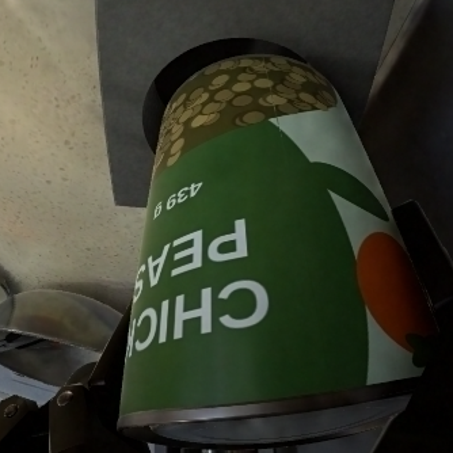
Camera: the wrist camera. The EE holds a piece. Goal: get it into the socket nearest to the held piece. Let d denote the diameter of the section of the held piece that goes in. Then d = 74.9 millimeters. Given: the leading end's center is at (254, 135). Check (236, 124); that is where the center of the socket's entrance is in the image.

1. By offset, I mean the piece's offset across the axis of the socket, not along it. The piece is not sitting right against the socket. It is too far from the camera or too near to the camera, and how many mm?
Too far from the camera, by 5 mm.
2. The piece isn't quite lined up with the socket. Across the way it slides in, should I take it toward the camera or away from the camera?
toward
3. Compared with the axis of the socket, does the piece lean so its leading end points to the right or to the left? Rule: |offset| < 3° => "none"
none
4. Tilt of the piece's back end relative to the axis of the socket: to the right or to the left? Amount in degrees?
Left, 1.3°
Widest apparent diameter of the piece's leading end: 183 px
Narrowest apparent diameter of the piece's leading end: 141 px
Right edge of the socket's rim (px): (329, 109)
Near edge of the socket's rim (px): (223, 38)
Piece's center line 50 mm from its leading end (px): (267, 236)
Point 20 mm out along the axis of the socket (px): (240, 157)
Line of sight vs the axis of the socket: 37.4°
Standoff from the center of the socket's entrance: 3 mm
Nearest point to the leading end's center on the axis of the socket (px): (237, 128)
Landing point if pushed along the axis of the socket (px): (253, 131)
